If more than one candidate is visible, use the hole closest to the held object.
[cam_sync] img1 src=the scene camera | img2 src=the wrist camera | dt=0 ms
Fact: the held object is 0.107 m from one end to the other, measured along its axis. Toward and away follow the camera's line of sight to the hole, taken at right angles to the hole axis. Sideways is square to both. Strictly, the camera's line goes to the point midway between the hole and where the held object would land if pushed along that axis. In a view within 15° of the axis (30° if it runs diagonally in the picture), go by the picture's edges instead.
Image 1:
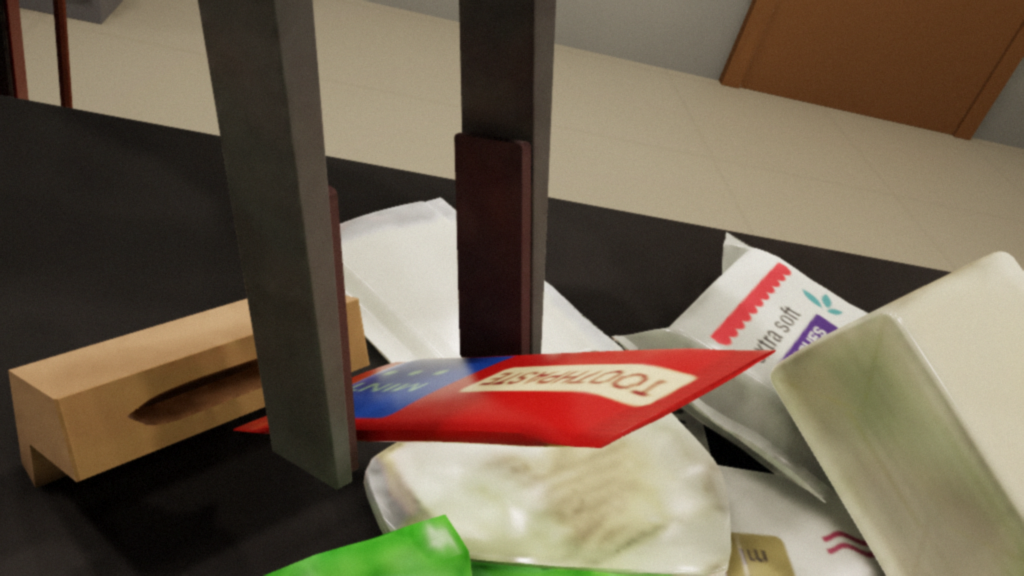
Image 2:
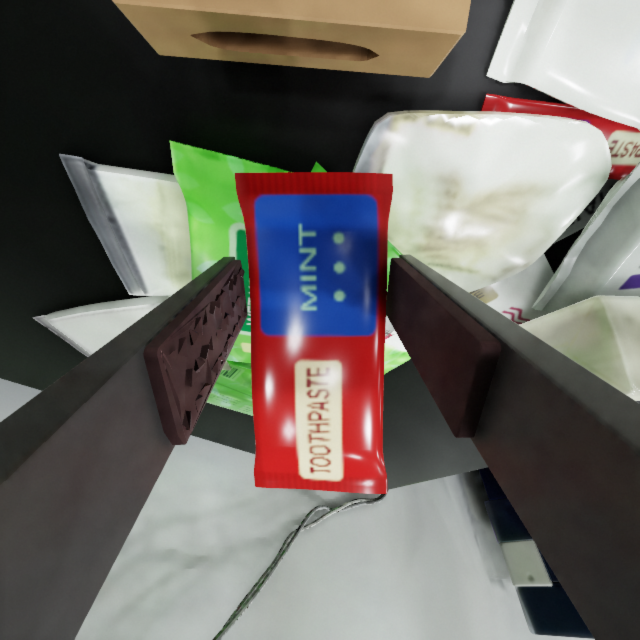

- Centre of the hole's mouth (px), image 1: (227, 384)
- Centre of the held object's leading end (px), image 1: (320, 393)
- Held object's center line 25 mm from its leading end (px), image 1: (384, 392)
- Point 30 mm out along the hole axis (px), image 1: (286, 409)
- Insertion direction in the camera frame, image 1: [-0.71, -0.11, 0.70]
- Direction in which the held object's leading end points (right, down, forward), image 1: [-0.72, 0.09, 0.68]
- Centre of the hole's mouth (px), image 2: (287, 46)
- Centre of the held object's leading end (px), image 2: (314, 172)
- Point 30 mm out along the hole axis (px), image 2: (284, 168)
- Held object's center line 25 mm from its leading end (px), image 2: (317, 256)
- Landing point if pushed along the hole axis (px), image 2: (320, 47)
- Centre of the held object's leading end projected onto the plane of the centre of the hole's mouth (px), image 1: (258, 370)

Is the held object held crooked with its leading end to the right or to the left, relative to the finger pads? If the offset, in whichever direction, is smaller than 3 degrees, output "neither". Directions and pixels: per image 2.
neither

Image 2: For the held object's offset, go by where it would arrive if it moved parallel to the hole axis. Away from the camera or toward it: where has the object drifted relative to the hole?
Toward it

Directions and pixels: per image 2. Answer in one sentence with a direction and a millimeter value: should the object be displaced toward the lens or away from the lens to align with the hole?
It should be displaced 1.0 mm away from the lens.

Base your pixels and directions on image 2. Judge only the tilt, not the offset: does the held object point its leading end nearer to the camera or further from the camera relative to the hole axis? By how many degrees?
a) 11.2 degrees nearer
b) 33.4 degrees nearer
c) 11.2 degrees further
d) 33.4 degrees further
c

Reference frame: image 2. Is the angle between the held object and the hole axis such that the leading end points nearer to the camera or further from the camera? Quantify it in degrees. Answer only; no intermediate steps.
11.2 degrees further

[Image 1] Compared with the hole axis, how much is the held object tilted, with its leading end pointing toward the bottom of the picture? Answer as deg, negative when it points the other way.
11.4

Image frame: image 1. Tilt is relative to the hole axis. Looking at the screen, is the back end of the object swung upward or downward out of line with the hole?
upward
